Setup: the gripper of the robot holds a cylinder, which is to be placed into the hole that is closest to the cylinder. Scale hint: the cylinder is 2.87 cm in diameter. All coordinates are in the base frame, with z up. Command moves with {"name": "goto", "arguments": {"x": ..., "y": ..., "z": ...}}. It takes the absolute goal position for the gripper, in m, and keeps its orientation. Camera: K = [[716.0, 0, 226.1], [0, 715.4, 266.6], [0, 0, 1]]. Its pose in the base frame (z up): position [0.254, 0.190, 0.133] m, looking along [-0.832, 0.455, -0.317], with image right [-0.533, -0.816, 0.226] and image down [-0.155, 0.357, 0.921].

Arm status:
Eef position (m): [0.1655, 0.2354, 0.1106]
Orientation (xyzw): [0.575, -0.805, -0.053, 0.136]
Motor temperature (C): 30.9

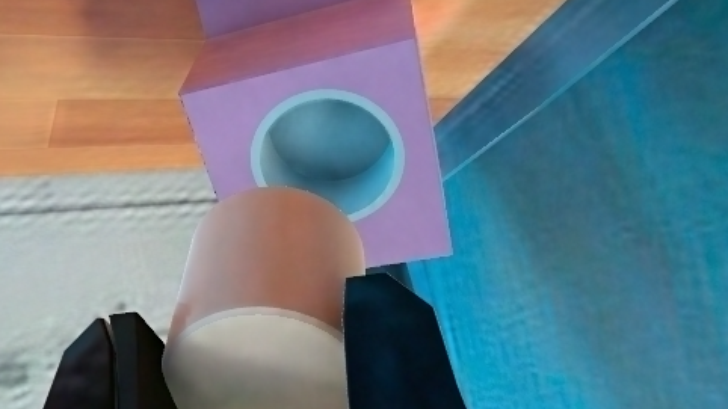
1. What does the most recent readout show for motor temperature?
30.9 C
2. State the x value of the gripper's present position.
0.1655 m
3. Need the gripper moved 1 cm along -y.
{"name": "goto", "arguments": {"x": 0.1655, "y": 0.2254, "z": 0.1106}}
